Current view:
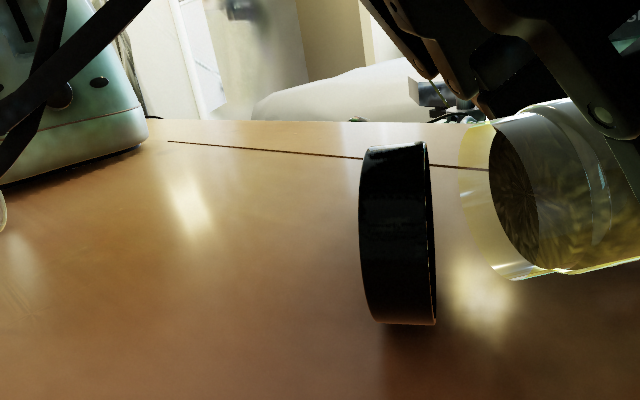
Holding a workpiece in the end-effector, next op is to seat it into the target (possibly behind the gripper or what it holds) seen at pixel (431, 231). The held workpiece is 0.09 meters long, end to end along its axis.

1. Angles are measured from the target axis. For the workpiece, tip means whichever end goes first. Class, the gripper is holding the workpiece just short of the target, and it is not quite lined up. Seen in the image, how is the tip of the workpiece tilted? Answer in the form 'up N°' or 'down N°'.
down 10°

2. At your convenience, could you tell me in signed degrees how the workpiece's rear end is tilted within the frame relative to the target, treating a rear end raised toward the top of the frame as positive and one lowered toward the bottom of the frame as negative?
+10°

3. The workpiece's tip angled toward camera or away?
toward

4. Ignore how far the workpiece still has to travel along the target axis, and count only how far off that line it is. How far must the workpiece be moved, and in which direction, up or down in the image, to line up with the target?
6.7 mm down
